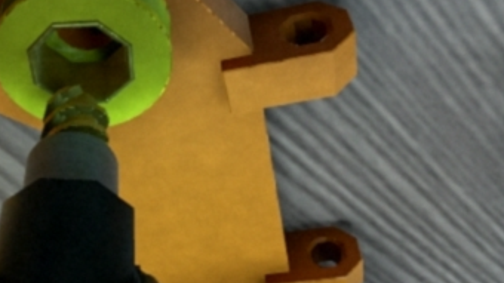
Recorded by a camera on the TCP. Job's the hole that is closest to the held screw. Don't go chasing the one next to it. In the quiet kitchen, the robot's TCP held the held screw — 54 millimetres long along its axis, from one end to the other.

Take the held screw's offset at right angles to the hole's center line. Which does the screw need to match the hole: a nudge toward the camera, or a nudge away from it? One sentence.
It needs a nudge toward the camera.
